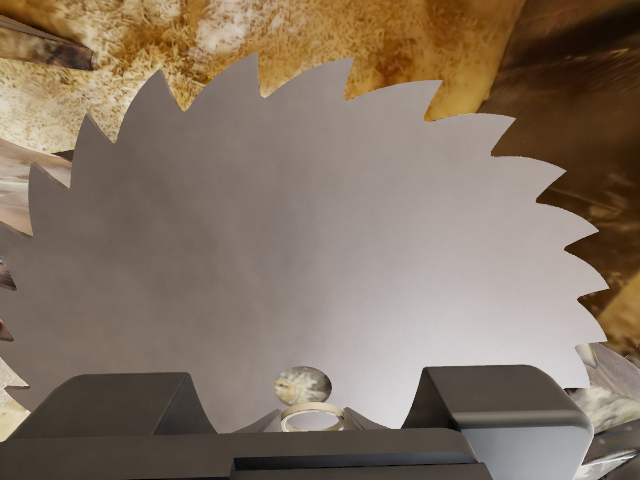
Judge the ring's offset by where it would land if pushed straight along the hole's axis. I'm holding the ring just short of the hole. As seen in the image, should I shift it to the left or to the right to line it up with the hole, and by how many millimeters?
To the left, 5.1 mm

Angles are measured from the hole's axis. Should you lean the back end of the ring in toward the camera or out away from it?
toward

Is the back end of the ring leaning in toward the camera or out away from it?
away

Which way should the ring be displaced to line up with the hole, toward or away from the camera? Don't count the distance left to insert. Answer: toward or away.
away
